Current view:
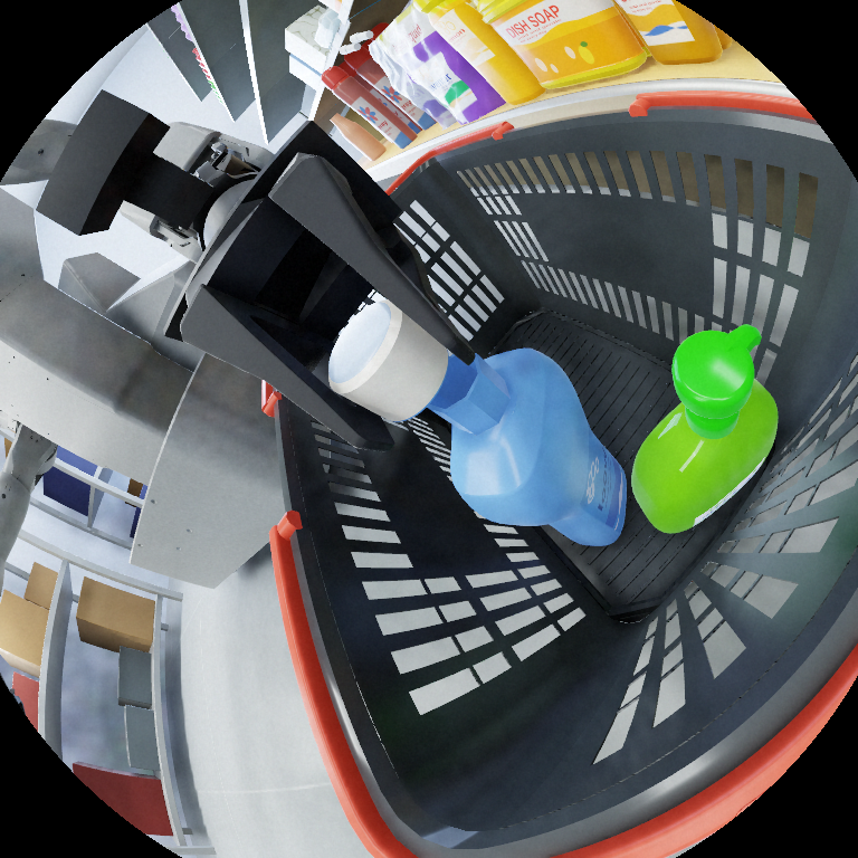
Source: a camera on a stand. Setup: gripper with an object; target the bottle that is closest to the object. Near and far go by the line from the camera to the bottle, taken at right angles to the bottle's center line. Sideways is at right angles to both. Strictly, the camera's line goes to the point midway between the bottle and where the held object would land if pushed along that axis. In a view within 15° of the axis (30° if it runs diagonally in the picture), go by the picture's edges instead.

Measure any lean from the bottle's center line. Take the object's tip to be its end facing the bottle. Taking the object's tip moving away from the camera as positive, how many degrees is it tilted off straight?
4°
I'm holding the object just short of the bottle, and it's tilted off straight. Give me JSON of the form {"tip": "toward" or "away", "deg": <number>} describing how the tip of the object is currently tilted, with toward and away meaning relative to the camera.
{"tip": "away", "deg": 4}
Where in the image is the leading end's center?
(410, 376)
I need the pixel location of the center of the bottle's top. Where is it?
(451, 380)
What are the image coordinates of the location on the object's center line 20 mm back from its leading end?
(361, 343)
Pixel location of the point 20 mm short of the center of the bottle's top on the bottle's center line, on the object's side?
(409, 347)
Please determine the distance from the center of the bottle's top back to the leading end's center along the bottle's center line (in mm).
14 mm
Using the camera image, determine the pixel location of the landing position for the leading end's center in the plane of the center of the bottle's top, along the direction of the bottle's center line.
(440, 397)
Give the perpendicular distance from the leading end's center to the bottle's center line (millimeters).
7 mm
